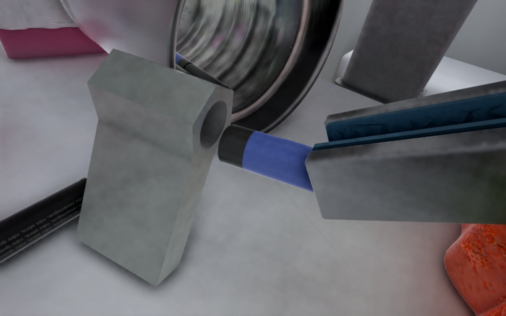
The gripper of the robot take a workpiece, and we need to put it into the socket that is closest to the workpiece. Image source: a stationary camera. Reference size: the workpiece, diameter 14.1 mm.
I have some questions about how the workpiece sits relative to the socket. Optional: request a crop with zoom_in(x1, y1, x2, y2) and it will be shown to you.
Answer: zoom_in(140, 60, 300, 220)
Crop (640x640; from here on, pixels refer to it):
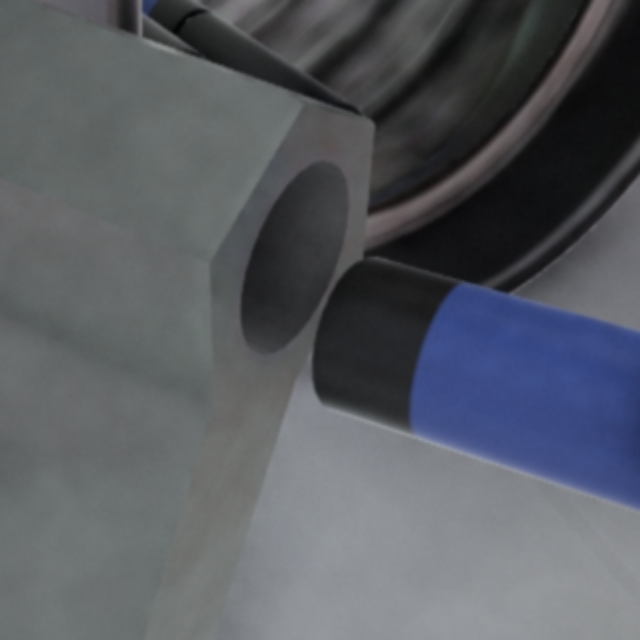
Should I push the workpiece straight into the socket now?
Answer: No. Swing the workpiece's back end 5 degrees toward the bottom of the picture and 3 degrees to the far side, pivoting on its leading end. Move the workpiece 4.3 mm toward the top of the picture and 4.0 mm to the near side. Then push it straight in.
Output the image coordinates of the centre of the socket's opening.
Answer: [298, 259]
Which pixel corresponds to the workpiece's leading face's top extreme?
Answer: [357, 255]
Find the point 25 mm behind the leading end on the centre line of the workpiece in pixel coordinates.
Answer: [601, 409]
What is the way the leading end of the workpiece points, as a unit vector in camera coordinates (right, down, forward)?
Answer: [-0.91, -0.29, 0.28]
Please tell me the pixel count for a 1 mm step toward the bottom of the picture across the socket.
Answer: 11.6
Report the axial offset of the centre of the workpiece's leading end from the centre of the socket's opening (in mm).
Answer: 4.0 mm
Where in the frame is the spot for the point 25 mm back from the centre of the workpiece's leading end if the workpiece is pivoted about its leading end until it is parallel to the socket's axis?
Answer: [593, 435]
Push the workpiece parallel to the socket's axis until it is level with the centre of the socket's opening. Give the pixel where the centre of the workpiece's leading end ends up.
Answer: [296, 312]
